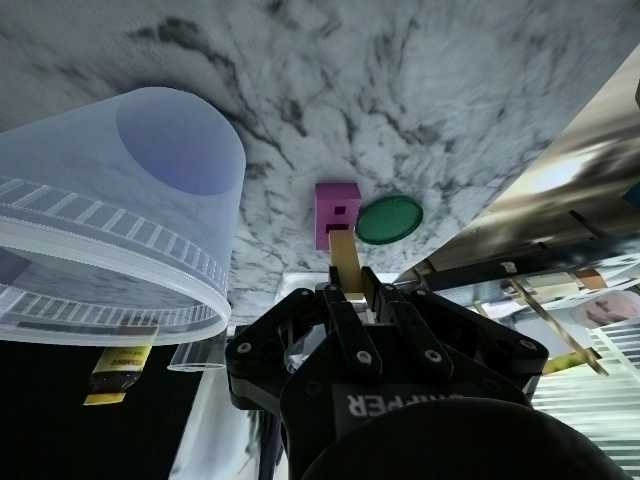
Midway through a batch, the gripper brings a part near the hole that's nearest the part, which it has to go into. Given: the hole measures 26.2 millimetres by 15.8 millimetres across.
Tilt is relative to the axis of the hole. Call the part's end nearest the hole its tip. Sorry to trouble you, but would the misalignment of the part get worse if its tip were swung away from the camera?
Yes
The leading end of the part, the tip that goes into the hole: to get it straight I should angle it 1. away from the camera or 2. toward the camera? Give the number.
2
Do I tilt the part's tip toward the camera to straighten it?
Yes.
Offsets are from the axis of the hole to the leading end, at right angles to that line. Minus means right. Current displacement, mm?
-2.0 mm
